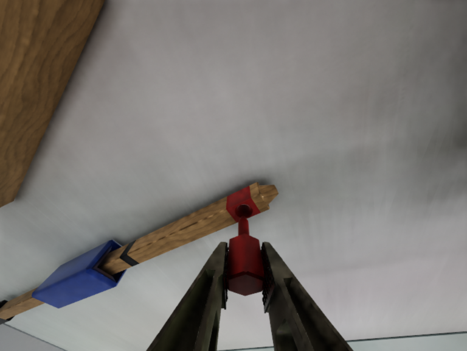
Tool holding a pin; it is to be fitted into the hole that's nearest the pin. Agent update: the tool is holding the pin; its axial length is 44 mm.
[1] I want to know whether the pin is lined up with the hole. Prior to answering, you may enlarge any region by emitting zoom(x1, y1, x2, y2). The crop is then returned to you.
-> zoom(200, 170, 300, 270)
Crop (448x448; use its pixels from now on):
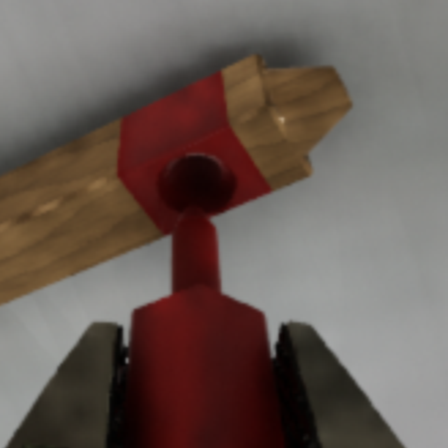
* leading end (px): (193, 212)
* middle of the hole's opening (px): (196, 185)
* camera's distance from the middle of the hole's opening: 11.2 cm
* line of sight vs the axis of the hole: 42°
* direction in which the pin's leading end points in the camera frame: [0.03, -0.46, 0.89]
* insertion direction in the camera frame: [0.02, -0.48, 0.88]
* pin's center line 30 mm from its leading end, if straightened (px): (202, 393)
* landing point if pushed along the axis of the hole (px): (193, 200)
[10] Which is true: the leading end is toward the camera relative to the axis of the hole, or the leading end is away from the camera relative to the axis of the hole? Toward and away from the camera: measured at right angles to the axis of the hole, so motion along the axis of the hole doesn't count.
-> away
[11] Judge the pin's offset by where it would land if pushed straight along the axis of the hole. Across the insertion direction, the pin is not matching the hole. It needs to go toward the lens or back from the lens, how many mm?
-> Toward the lens, 3.2 mm.
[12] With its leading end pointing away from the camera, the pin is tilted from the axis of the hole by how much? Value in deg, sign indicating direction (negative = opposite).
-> 1
